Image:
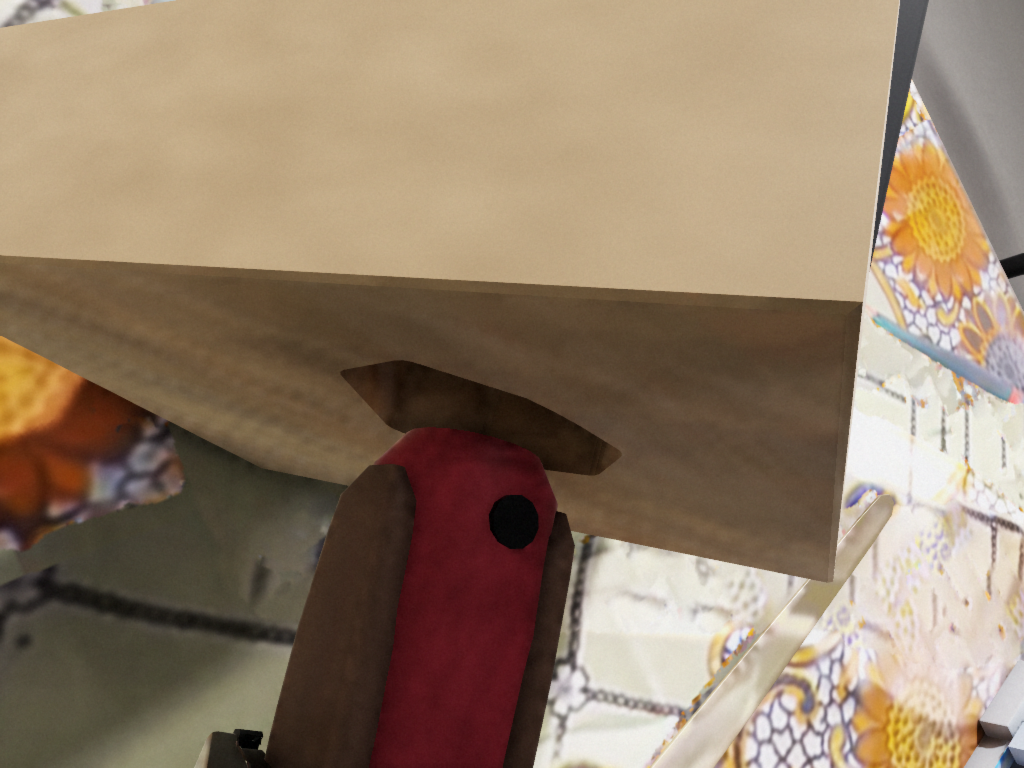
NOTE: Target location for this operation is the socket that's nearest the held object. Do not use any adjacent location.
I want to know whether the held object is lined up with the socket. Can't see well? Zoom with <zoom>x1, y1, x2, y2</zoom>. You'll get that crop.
<zoom>250, 208, 810, 768</zoom>
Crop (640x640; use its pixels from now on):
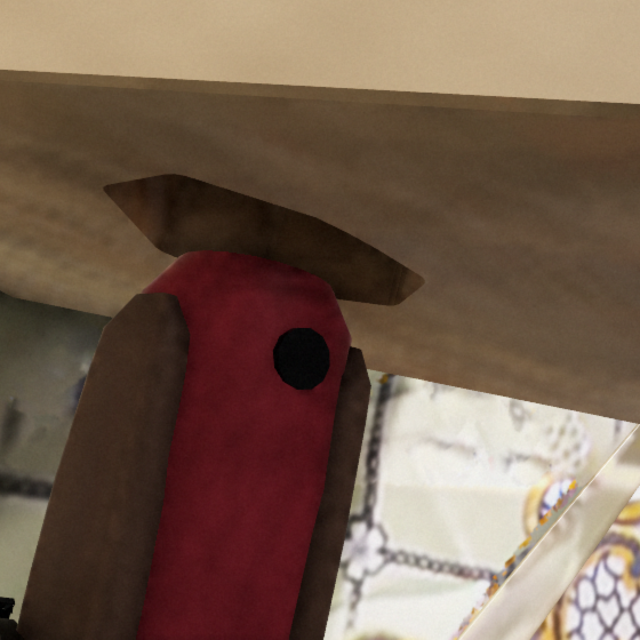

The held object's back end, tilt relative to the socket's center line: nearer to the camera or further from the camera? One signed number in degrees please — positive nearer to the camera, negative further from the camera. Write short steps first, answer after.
If it were straight, the held object would be seen about 75° from end-on
It's seen about 76° from end-on
Its back end leans 76 - 75 = 1° further from the camera, so its leading end points nearer to the camera
So: -1

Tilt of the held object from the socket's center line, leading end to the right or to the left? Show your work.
Leading end at (257, 269)
30 mm back along its center line: (194, 549)
If it were straight, that would be at (174, 544)
The difference has a component of 20.0 px to the right
At about 9.85 px/mm, that's 20.0 / 9.85 = 2.0 mm
Its back end leans asin(2.0 / 30) = 4° that way, so its leading end points to the left
So: Left

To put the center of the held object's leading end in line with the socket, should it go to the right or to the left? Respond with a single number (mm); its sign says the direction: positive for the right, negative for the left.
-0.4

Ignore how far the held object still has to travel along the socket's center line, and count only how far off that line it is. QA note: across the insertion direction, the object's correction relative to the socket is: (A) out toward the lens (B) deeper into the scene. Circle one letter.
A

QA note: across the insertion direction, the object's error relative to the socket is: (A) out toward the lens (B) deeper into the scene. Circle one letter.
B

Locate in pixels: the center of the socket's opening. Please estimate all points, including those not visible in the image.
(260, 248)

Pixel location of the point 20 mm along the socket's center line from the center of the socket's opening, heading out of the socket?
(205, 431)

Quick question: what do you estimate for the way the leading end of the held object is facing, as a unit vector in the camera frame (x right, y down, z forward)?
[0.20, -0.92, 0.33]

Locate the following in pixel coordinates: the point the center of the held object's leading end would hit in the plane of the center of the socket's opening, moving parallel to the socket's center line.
(260, 259)
